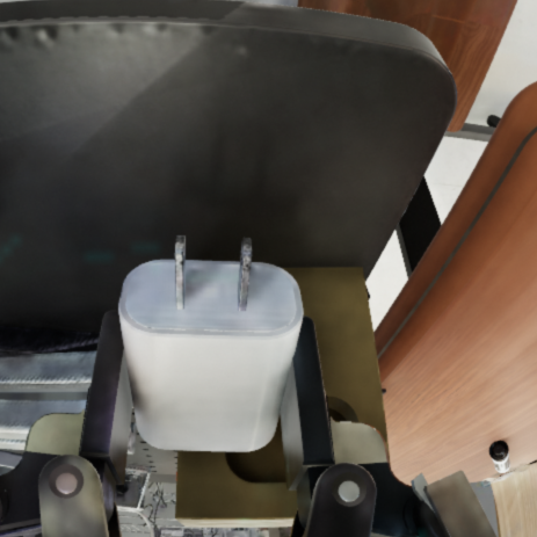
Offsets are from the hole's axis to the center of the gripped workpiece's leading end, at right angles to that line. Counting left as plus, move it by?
-26.2 mm
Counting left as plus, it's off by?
26.2 mm
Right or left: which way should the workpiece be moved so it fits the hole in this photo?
right
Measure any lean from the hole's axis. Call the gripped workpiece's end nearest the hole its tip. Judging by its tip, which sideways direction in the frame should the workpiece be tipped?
Right
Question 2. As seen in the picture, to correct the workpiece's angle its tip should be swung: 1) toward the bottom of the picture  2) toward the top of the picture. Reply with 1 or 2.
2
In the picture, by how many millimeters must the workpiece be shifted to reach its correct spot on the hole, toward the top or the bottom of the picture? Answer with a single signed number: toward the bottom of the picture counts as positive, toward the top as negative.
+3.1 mm
